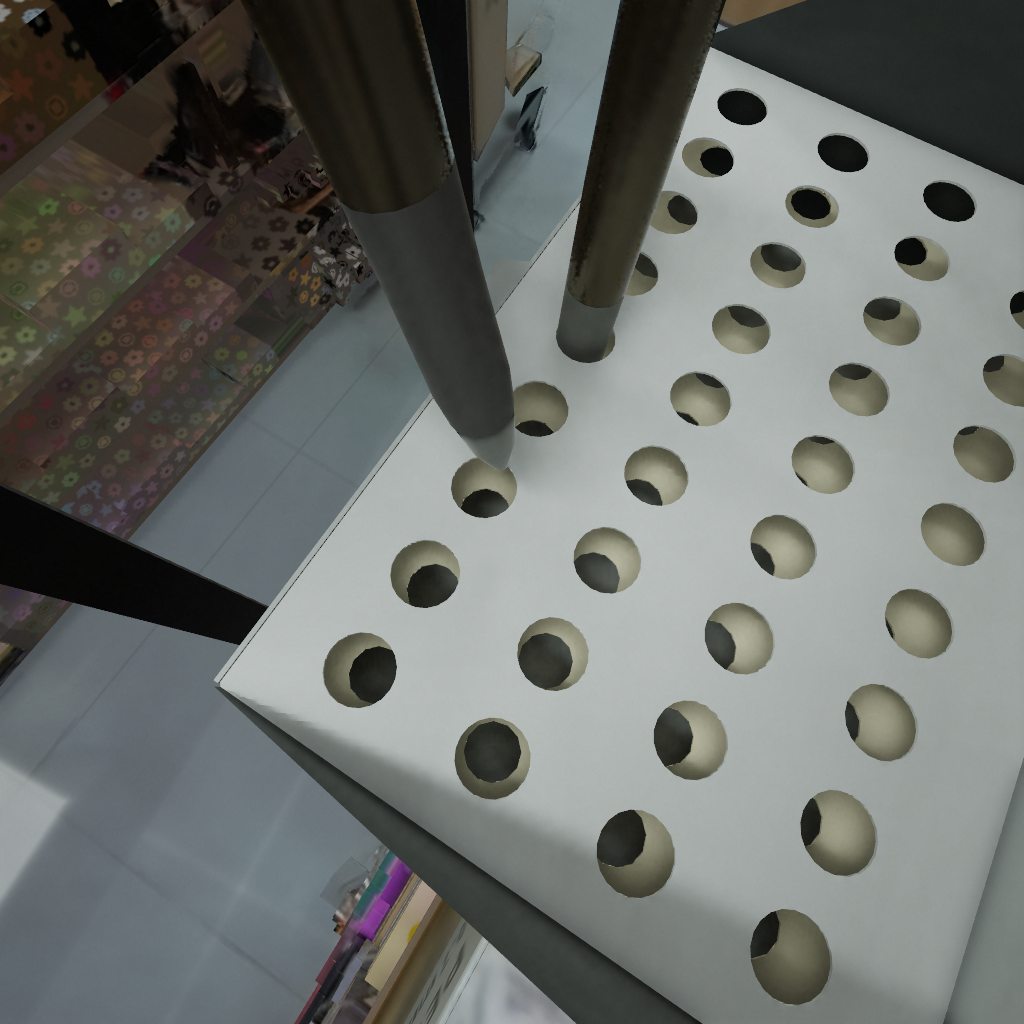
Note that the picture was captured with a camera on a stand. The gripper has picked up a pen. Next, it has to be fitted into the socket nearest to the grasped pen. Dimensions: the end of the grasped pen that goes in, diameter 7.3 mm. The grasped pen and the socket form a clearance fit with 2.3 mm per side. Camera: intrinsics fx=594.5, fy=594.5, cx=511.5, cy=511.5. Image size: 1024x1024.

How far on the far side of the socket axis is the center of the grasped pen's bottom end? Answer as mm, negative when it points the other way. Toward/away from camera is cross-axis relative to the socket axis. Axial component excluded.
-0.6
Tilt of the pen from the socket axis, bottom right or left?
Right
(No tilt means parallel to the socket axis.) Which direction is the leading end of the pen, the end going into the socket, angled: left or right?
right
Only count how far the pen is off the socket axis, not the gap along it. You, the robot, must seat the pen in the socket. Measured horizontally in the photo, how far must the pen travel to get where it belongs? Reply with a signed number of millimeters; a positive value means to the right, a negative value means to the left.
-2.9 mm
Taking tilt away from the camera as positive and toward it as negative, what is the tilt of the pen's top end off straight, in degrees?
+9°
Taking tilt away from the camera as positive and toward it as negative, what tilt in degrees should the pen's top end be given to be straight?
-9°
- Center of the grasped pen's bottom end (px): [501, 464]
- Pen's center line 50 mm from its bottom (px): [394, 171]
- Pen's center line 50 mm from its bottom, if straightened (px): [511, 225]
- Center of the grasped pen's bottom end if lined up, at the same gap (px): [483, 460]
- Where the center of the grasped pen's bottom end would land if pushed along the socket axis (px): [500, 489]
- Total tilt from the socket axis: 14°
